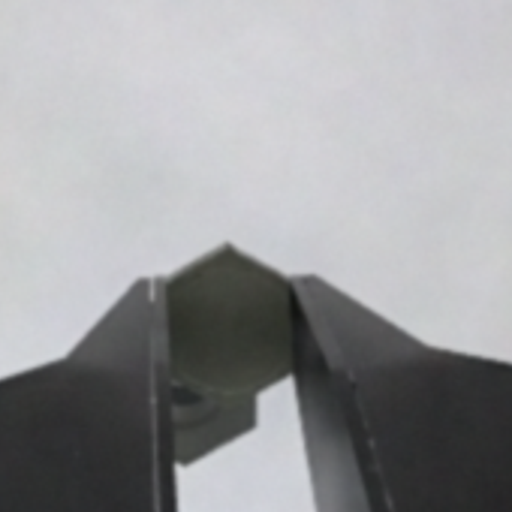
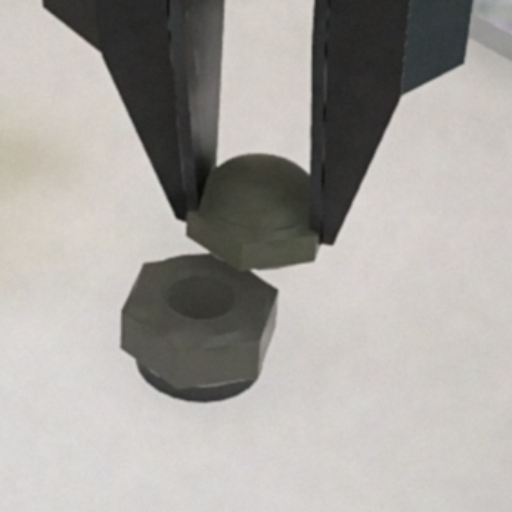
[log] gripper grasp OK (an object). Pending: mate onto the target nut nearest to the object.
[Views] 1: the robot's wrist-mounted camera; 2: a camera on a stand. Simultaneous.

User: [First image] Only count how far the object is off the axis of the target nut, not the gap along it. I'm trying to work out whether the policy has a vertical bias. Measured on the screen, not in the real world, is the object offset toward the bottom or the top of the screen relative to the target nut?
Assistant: Top
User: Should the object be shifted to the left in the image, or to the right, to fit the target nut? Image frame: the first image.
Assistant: It should be shifted to the left.
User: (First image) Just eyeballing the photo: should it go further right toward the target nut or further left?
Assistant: It should go further left.
